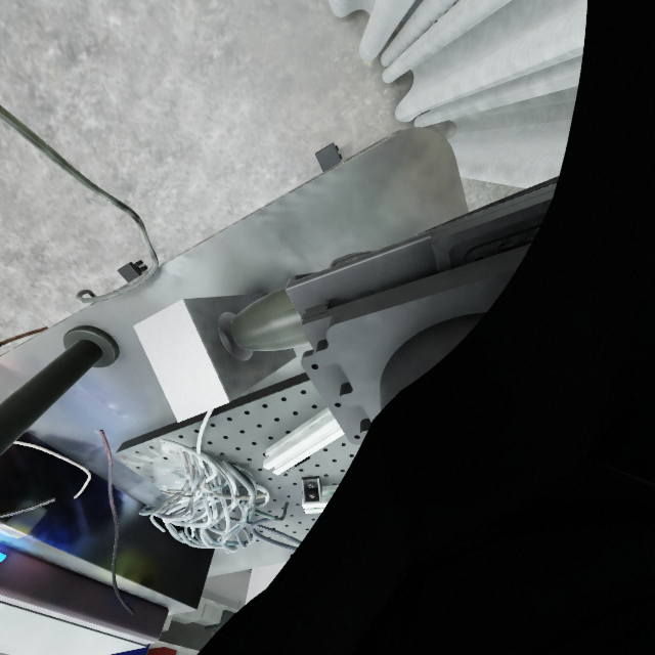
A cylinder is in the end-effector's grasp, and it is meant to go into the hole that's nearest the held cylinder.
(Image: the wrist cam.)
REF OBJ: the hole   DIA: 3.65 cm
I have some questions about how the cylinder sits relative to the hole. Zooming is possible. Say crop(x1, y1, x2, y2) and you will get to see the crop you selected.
crop(180, 250, 320, 390)
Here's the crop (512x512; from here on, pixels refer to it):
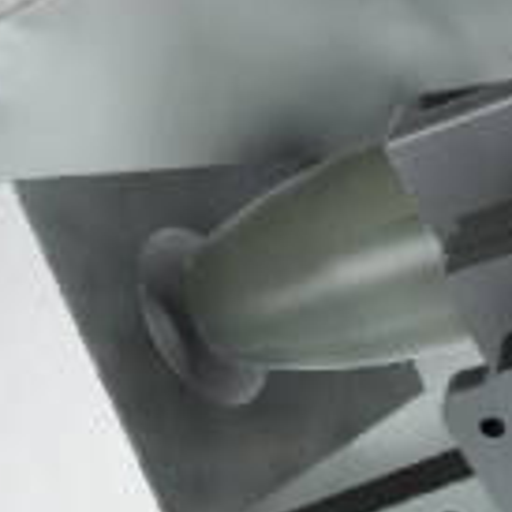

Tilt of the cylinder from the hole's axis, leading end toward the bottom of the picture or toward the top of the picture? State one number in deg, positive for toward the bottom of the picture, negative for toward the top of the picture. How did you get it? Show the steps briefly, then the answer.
Leading end at (225, 304)
30 mm back along its center line: (361, 261)
If it were straight, that would be at (357, 242)
The difference has a component of 18.7 px toward the bottom of the picture
At about 5.56 px/mm, that's 18.7 / 5.56 = 3.4 mm
Its back end leans asin(3.4 / 30) = 7° that way, so its leading end points toward the top of the picture
Answer: -7

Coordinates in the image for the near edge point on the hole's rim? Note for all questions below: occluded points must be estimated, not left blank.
(154, 340)

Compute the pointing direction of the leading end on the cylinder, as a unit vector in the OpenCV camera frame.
[-0.91, 0.26, 0.33]

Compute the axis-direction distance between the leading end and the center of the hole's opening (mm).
4.8

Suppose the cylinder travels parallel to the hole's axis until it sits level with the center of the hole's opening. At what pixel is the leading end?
(205, 313)
